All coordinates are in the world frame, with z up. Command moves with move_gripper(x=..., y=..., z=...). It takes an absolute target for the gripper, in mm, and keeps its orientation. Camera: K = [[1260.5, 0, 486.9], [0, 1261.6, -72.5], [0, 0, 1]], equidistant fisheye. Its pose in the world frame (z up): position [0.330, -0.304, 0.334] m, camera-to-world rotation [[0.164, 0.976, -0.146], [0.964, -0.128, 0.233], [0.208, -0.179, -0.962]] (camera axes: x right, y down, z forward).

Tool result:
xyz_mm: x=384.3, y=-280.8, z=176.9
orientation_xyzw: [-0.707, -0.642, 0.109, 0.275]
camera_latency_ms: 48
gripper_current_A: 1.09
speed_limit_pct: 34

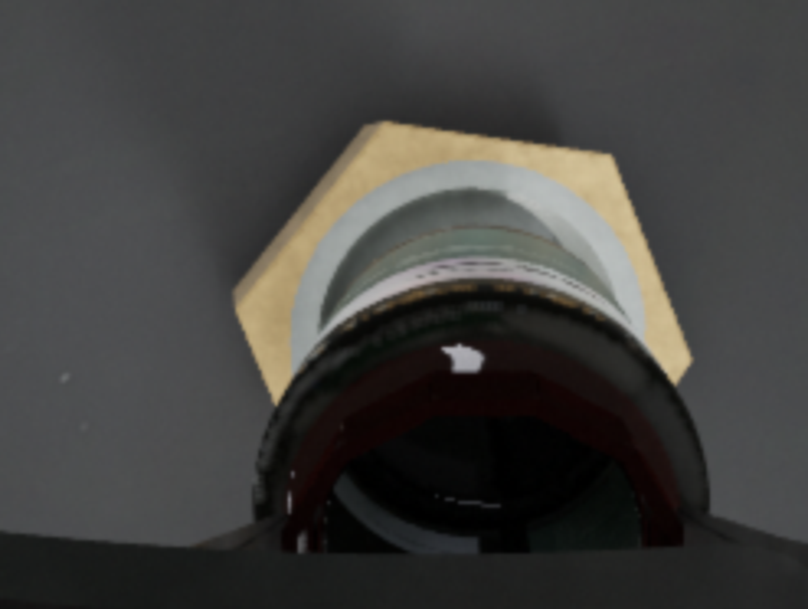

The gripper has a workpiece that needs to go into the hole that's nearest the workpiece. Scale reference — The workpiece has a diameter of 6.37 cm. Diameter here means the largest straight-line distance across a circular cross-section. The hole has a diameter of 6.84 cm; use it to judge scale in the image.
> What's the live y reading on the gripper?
-280.8 mm

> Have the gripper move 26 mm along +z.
move_gripper(x=384.3, y=-280.8, z=202.9)

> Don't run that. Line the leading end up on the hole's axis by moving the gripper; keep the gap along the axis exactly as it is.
move_gripper(x=381.1, y=-276.8, z=176.9)
